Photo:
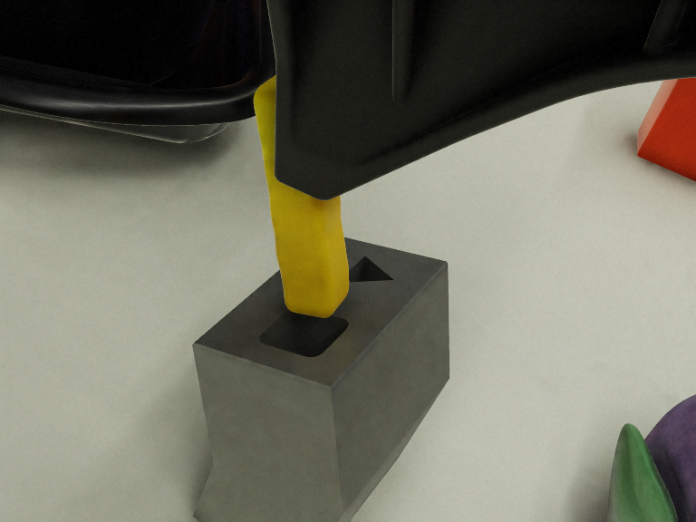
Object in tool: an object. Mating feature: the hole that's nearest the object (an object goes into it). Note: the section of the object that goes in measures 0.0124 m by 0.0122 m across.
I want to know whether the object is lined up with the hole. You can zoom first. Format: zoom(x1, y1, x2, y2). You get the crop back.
zoom(170, 130, 430, 390)
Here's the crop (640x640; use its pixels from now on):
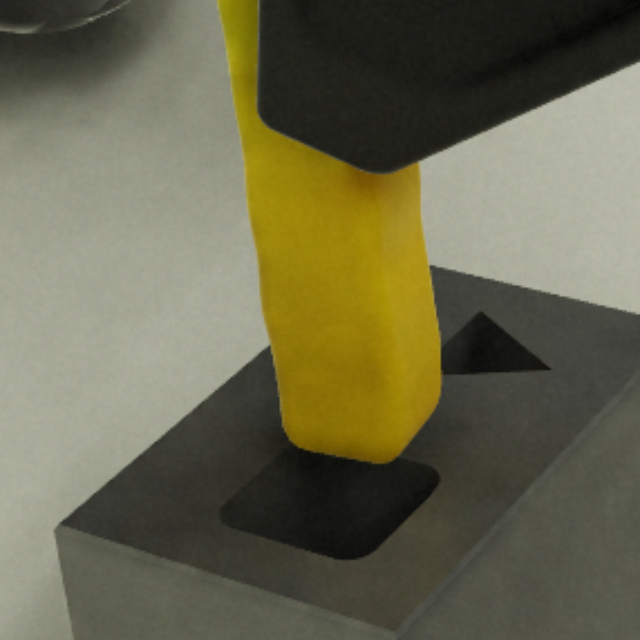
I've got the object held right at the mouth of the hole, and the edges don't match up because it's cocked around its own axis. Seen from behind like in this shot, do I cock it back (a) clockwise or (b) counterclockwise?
a
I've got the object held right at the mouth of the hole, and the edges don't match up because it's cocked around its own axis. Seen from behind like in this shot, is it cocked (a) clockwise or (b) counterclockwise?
b
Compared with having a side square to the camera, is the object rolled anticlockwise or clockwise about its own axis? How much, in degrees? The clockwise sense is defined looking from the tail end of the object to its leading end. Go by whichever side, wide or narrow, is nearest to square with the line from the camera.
29 degrees clockwise
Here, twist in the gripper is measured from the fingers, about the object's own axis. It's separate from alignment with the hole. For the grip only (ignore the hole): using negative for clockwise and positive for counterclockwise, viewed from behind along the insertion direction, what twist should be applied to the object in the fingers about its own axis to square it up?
-5°
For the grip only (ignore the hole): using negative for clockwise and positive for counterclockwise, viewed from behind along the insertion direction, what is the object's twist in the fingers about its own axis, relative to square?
5°
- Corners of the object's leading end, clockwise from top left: (335, 394), (443, 412), (396, 477), (284, 456)
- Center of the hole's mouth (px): (330, 496)
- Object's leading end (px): (365, 434)
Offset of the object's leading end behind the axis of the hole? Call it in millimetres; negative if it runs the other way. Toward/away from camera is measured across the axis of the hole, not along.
6.3
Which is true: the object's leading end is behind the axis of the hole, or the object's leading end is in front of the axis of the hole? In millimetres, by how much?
6.3 mm behind
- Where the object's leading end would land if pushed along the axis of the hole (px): (366, 452)
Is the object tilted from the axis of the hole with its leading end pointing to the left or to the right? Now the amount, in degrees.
1 degree right
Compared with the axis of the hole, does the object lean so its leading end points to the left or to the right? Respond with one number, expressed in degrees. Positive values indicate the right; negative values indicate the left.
1
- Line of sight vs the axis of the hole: 55 degrees
